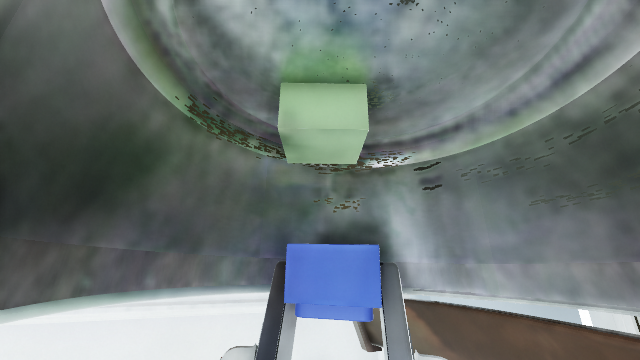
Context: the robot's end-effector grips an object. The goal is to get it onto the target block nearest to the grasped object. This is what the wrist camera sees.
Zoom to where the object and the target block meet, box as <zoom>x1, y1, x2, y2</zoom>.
<zoom>200, 40, 500, 340</zoom>
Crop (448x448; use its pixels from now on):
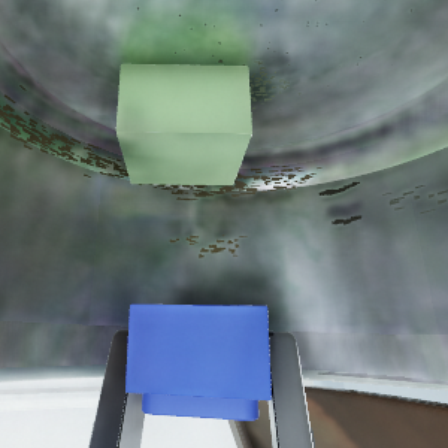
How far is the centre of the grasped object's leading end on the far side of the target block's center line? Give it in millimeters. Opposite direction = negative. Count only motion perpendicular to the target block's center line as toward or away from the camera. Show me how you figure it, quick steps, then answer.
Leading end at (204, 307), target block at (183, 163)
Gap along the axis ≈ 36.6 mm
Pushed straight on, it lands at (202, 180)
Its miss has a component of 17.7 px away from the camera
Scale that way ≈ 1.49 px/mm
Offset = 17.7 / 1.49 = 11.9 mm
Answer: 11.9
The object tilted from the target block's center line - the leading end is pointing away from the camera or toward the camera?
Toward
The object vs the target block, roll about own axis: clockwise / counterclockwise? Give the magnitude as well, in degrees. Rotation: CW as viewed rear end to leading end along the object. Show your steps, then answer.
Across its leading end, its midline runs from (146, 306) to (265, 308)
Matched to the target block, that would run from (145, 306) to (263, 308)
So it's rolled about 11° counterclockwise
Answer: 11 degrees counterclockwise
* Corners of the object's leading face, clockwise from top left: (129, 303), (267, 305), (263, 309), (159, 308)
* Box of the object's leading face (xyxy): [129, 303, 267, 309]
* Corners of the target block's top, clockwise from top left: (115, 131), (253, 132), (233, 186), (130, 185)
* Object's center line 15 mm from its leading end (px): (204, 367)
